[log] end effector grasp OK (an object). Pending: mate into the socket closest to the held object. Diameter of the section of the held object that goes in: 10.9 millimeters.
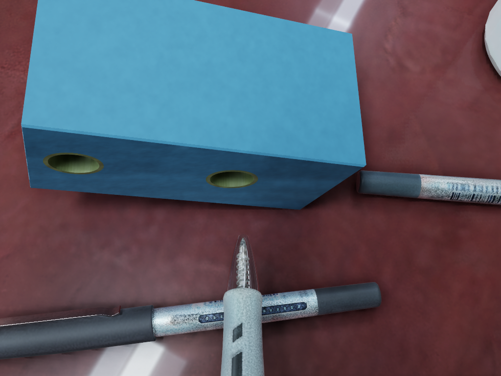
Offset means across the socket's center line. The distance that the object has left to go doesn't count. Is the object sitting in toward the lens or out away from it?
in
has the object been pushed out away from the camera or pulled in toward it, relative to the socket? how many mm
pulled in toward the camera, 5.6 mm
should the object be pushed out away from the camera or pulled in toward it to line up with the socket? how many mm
pushed out away from the camera, 5.6 mm
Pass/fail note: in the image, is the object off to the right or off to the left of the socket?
Off to the right
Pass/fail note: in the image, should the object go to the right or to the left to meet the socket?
To the left
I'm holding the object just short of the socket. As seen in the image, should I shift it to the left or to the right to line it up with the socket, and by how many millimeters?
To the left, 3.0 mm
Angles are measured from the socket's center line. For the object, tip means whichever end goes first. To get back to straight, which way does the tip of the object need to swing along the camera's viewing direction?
Toward the camera
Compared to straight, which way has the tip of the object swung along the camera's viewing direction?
Away from the camera
